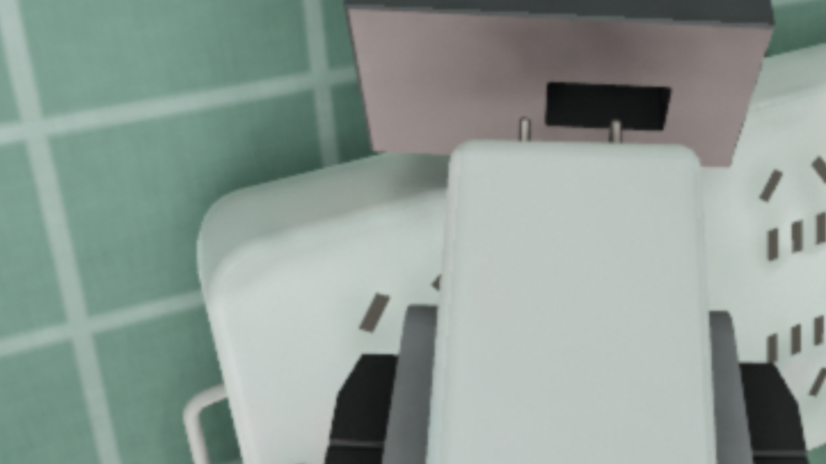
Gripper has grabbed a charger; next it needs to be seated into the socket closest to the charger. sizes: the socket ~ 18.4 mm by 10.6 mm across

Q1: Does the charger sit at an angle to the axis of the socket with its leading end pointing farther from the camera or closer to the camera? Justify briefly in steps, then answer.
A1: If it were straight, the charger would be seen about 52° from end-on
It's seen about 67° from end-on
Its rear end leans 67 - 52 = 15° farther from the camera, so its leading end points closer to the camera
Answer: Closer
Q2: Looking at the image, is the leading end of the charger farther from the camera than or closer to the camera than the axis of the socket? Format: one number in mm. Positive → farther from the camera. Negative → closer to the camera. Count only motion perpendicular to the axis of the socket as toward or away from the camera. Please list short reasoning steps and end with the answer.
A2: Leading end at (570, 126), socket at (606, 107)
Gap along the axis ≈ 7.5 mm
Pushed straight in, it lands at (571, 85)
Its miss has a component of 21.1 px closer to the camera
Scale that way ≈ 4.29 px/mm
Offset = 21.1 / 4.29 = 4.9 mm
Answer: -4.9
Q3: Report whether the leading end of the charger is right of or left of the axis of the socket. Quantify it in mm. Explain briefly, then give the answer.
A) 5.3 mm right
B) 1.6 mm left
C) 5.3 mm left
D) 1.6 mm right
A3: Leading end at (570, 126), socket at (606, 107)
Gap along the axis ≈ 7.5 mm
Pushed straight in, it lands at (571, 85)
Its miss has a component of 36.0 px left
Scale that way ≈ 6.73 px/mm
Offset = 36.0 / 6.73 = 5.3 mm
Answer: C
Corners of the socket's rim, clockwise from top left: (547, 81), (672, 87), (663, 131), (544, 125)
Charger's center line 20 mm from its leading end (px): (568, 266)
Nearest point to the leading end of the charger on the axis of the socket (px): (607, 147)
